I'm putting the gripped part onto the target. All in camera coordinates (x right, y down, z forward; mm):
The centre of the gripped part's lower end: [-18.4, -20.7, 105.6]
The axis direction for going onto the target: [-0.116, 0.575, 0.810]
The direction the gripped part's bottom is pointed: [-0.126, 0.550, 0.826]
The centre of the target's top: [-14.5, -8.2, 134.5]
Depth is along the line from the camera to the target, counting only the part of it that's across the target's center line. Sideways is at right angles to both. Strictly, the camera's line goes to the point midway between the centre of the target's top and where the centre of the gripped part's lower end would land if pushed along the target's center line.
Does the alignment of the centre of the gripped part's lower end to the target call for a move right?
yes
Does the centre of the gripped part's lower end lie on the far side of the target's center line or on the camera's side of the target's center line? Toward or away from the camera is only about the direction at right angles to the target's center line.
camera's side
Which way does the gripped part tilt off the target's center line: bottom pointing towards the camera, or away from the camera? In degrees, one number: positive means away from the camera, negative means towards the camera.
+2
